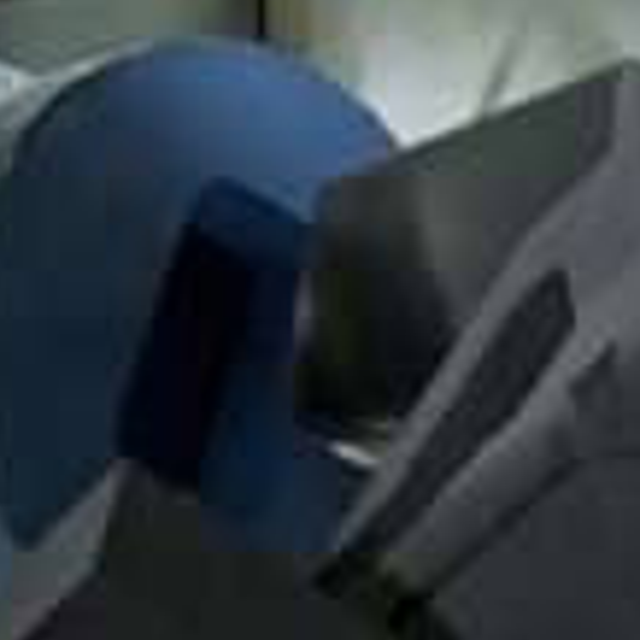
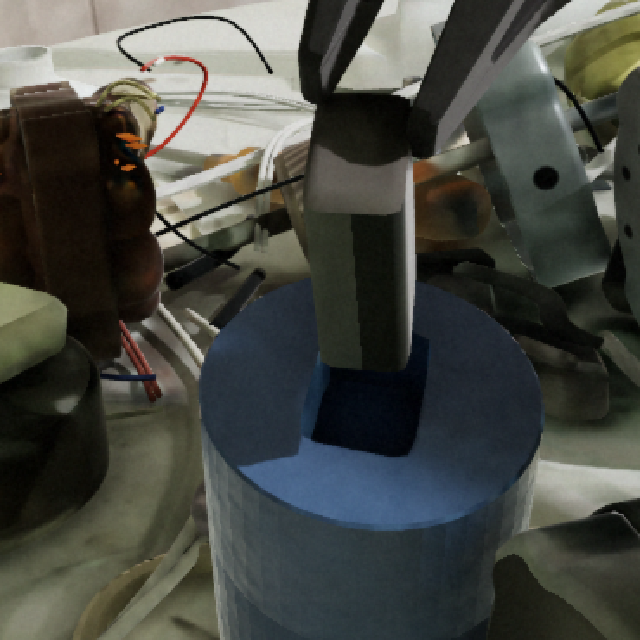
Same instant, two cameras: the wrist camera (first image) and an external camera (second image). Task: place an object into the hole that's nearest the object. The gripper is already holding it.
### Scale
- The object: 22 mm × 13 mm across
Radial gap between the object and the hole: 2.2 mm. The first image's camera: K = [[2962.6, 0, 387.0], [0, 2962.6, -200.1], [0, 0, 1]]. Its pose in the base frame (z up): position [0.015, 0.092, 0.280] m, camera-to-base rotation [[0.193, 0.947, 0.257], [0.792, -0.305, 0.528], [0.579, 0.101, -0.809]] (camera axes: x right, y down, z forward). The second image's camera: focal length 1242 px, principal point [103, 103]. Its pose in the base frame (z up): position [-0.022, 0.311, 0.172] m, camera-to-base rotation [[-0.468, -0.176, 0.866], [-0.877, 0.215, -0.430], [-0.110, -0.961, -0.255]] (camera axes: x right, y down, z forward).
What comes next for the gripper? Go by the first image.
Tilt the object's rear end 7° toward the bottom of the picture and 7° toward the viewer, pivoting on its leading end. Twist it 5° clockwise, as seen from its rear end. Then slide it straight in.
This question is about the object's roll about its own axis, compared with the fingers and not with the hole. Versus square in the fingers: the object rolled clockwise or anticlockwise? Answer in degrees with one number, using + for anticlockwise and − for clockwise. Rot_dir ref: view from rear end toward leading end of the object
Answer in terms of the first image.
16
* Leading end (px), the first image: [349, 327]
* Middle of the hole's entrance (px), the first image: [235, 348]
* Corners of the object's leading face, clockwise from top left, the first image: [307, 173], [423, 234], [391, 483], [268, 427]
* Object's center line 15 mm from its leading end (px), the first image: [478, 282]
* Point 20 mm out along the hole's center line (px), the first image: [378, 326]
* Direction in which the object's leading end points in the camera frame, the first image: [-0.67, 0.35, 0.65]
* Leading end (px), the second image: [368, 313]
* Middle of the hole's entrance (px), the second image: [367, 385]
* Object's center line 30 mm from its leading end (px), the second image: [360, 178]
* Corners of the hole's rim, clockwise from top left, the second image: [328, 318], [434, 336], [411, 461], [294, 438]
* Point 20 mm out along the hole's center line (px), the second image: [370, 291]
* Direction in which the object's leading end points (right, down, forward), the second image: [0.18, 0.72, 0.67]
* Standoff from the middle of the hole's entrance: 16 mm
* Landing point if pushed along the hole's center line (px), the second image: [366, 386]
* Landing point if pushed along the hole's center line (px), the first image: [237, 344]
